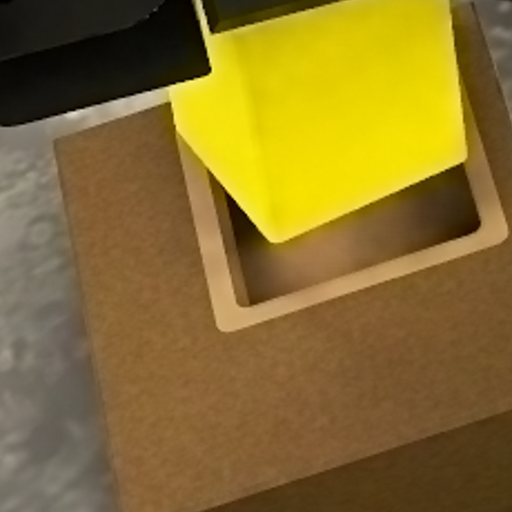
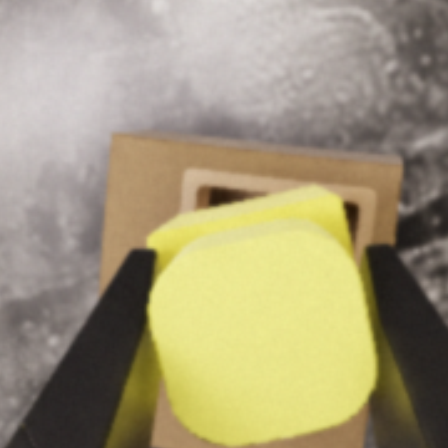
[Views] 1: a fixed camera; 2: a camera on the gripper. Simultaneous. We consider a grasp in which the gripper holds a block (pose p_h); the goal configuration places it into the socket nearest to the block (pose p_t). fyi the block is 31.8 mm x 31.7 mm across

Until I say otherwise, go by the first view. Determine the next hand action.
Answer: Tilt the block's rear end 10.2° left and 4.3° toward the camera, pivoting on its leading end. Turn it 18.6° clockwise, as seen from its rear end. Move the block 1.9 mm toward the camera. Then slide it straight in.
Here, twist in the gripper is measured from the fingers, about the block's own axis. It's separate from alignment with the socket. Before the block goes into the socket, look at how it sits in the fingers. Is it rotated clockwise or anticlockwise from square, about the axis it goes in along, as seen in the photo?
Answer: It's rotated anticlockwise from square.
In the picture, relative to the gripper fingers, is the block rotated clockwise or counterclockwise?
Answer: It's rotated counterclockwise.
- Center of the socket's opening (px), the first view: [337, 180]
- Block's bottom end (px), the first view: [320, 142]
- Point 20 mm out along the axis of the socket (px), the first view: [299, 87]
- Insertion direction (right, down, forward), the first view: [0.22, 0.63, 0.74]
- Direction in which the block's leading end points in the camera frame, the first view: [0.07, 0.74, 0.67]
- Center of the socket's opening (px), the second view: [268, 273]
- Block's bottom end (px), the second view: [263, 272]
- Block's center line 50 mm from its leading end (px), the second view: [263, 328]
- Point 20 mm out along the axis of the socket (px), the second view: [251, 297]
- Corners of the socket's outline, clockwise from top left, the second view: [197, 184], [360, 203], [339, 360], [183, 336]
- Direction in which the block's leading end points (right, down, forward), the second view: [0.05, 0.16, 0.99]
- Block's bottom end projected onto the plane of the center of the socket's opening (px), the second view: [268, 265]
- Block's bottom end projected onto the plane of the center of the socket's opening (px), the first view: [332, 172]
